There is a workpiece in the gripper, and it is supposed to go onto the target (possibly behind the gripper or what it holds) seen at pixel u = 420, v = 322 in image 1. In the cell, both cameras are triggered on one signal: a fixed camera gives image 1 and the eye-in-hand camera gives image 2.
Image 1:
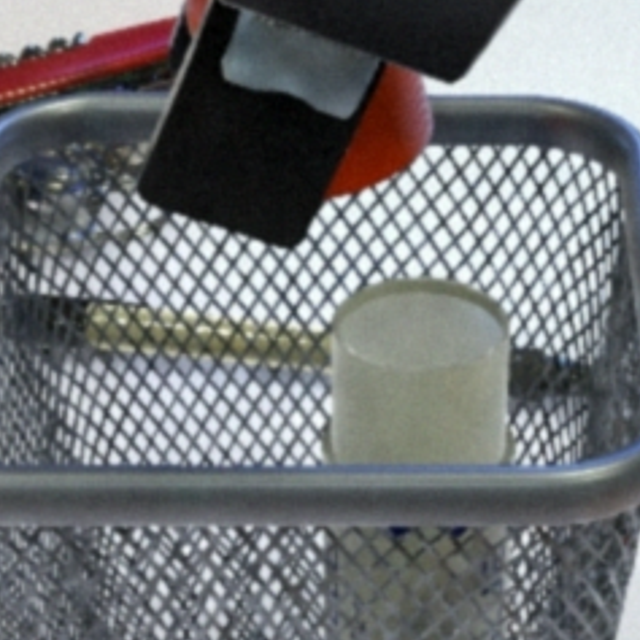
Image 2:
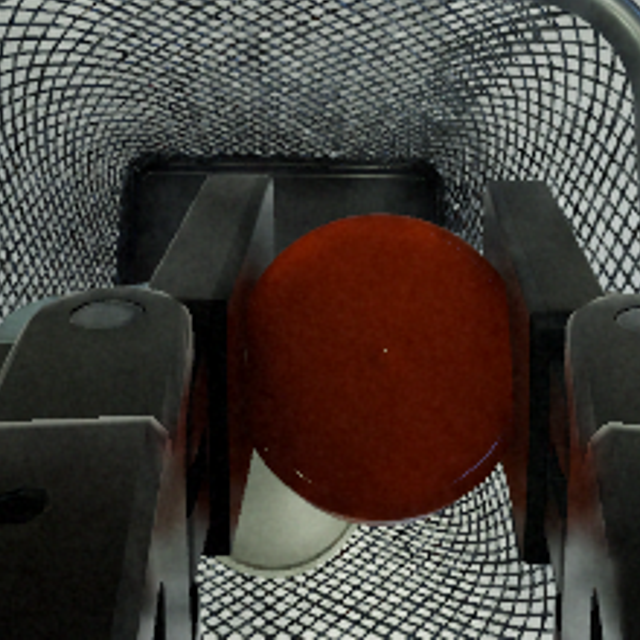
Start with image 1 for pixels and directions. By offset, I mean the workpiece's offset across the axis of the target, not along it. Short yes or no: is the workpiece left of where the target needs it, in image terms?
Yes

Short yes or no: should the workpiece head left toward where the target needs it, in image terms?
No

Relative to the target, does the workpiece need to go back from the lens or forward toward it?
Forward toward the lens, 11 mm.

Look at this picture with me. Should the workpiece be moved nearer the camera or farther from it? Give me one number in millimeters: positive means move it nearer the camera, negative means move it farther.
+11 mm

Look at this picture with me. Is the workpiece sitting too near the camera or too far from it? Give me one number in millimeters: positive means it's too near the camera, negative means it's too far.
-11 mm

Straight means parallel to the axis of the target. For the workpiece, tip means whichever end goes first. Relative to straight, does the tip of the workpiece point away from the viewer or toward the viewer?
away

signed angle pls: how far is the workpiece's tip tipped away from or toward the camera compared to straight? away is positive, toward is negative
+5°

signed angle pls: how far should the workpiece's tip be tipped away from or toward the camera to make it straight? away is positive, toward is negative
-5°

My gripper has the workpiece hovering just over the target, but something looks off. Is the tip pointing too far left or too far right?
Too far right.

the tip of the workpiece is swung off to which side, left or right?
right
